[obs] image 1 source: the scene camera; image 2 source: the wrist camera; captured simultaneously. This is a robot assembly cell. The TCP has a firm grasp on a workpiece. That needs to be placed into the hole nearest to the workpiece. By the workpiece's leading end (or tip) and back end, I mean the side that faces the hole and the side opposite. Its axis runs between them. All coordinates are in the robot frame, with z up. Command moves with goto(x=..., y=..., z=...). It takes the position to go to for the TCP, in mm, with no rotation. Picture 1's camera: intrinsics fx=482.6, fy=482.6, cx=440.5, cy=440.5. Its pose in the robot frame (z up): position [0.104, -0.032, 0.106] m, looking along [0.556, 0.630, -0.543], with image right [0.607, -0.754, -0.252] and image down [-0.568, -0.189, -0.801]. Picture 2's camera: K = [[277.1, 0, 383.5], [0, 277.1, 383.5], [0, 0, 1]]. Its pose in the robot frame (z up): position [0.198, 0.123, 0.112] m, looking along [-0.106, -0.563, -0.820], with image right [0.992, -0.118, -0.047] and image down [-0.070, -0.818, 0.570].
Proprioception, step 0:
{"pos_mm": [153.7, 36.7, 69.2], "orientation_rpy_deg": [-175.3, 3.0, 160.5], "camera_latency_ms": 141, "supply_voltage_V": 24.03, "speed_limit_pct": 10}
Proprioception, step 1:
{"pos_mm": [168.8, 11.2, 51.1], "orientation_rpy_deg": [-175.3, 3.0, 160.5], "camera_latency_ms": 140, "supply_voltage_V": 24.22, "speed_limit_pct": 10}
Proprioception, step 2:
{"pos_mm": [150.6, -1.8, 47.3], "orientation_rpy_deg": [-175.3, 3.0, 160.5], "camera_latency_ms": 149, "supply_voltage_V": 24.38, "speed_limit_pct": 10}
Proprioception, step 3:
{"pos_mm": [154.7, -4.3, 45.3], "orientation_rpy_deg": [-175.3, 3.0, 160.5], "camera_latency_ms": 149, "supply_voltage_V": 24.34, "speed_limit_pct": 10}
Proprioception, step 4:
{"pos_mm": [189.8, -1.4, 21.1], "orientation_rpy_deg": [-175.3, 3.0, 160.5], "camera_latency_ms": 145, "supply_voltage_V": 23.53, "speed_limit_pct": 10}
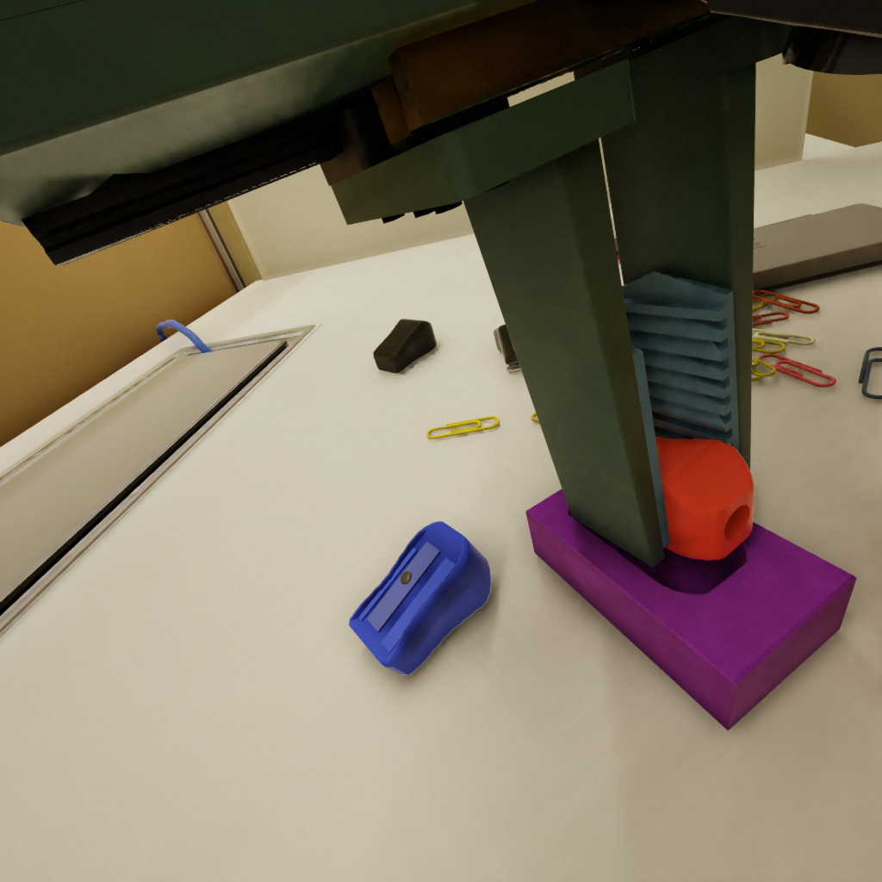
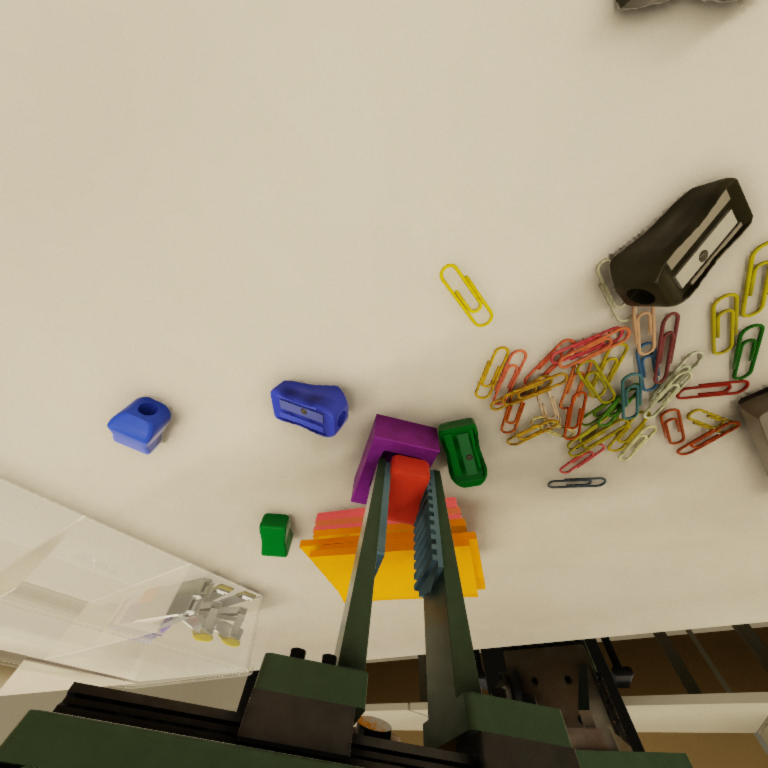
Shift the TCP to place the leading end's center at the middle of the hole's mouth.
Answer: goto(x=184.8, y=-0.8, z=19.1)
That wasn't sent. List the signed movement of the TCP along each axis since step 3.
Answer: [35.1, 2.9, -24.2]
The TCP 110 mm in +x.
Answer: goto(x=299.8, y=-1.4, z=21.1)
